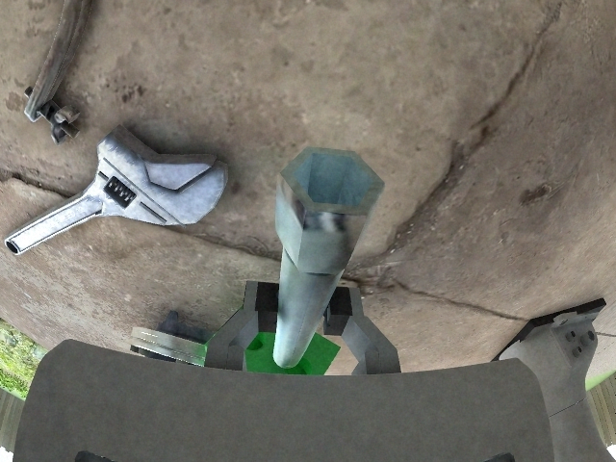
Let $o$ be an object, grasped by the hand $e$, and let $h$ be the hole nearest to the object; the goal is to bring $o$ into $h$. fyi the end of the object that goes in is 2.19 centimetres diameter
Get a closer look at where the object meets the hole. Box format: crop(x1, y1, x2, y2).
crop(230, 270, 360, 400)
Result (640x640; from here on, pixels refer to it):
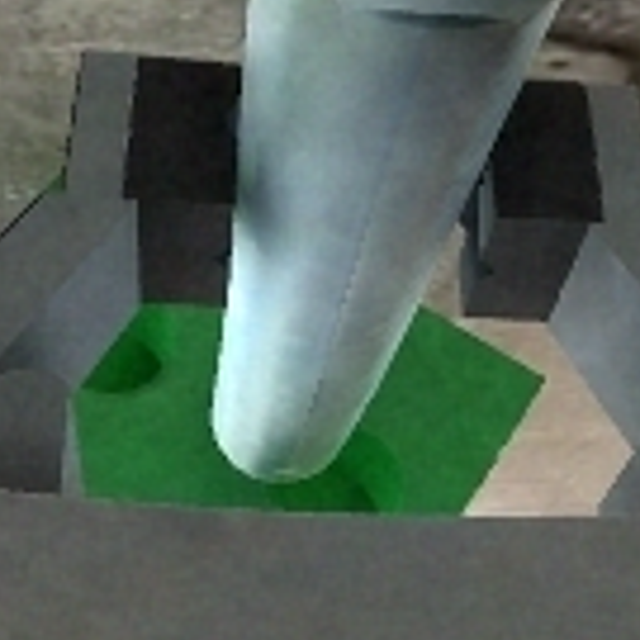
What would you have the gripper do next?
Swing the object's tail end 11 deg away from the camera, pivoting on its leading end. Shift the object 12.3 mm right and 1.4 mm towards the camera. Then push it straight in.
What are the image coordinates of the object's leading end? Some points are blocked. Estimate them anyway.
(279, 417)
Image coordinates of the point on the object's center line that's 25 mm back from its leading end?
(290, 380)
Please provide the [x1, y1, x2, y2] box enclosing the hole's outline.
[266, 421, 403, 546]
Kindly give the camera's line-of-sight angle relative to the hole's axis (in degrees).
23
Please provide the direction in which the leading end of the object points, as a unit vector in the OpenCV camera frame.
[-0.12, 0.59, 0.80]
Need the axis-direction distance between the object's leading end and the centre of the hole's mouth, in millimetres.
14.3
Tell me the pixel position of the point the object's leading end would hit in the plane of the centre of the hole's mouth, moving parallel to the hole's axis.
(269, 450)
